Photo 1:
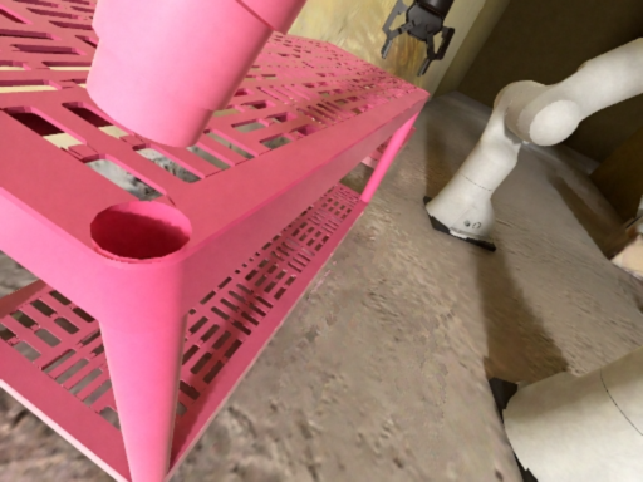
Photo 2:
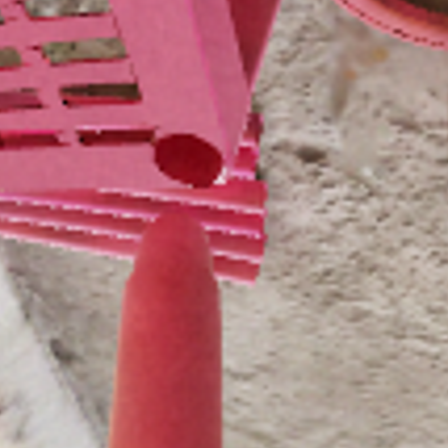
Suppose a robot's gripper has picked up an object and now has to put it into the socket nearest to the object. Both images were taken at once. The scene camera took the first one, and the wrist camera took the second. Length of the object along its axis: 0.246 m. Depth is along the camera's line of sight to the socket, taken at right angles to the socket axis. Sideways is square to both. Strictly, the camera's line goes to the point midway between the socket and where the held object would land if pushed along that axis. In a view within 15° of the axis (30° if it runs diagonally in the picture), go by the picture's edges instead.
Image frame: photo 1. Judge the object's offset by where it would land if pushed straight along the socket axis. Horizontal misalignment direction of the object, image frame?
right

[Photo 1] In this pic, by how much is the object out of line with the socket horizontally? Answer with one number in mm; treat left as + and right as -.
-1.1 mm

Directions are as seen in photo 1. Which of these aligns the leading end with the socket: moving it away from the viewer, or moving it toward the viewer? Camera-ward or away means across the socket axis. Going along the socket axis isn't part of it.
away

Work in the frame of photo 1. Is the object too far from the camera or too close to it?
Too close to the camera, by 3.4 mm.

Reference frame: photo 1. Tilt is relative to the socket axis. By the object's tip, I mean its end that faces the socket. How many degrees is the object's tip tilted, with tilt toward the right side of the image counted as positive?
-19°

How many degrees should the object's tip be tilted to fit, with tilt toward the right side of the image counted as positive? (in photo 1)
19°
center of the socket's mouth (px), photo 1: (144, 227)
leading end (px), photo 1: (148, 112)
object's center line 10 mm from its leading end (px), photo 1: (171, 61)
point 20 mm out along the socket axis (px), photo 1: (143, 155)
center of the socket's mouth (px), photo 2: (188, 159)
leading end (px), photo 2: (174, 240)
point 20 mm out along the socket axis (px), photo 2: (171, 208)
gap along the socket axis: 30.8 mm
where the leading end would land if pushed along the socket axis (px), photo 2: (200, 162)
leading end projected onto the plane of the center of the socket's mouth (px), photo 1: (150, 237)
